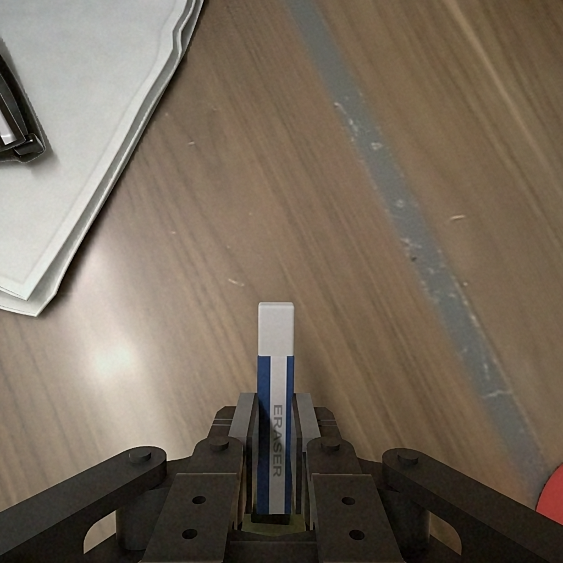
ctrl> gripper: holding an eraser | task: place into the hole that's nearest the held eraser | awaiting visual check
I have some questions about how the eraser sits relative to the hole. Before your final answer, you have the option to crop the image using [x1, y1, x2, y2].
[190, 350, 380, 540]
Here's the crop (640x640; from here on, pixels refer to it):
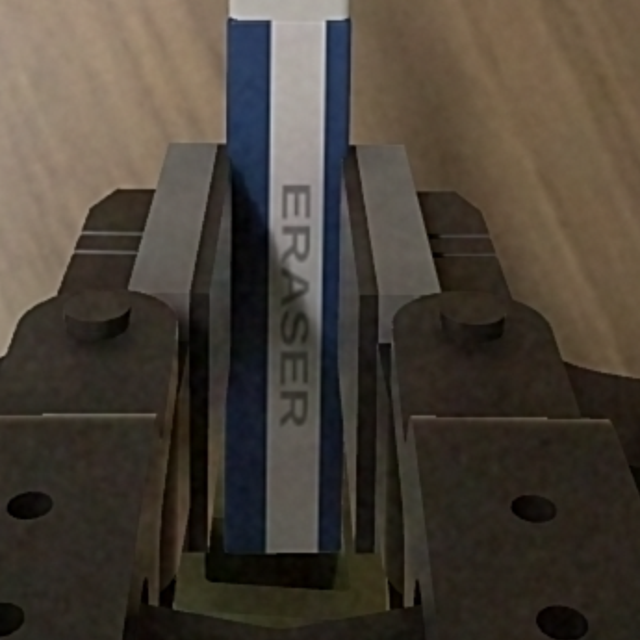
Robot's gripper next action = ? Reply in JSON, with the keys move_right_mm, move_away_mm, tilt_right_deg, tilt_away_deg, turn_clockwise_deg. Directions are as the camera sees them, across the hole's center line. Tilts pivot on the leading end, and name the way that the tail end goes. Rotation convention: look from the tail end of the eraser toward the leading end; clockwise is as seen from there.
{"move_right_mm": -0.4, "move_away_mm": 1.8, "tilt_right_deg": 7, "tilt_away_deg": 1, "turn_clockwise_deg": -2}
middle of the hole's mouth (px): [275, 553]
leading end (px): [282, 532]
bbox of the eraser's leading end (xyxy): [223, 510, 342, 556]
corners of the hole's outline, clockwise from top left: [204, 516], [341, 526], [351, 591], [204, 581]
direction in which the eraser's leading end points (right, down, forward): [-0.01, 0.99, 0.14]
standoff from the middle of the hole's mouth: 4 mm
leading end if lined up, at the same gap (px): [280, 521]
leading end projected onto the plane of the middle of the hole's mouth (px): [278, 565]
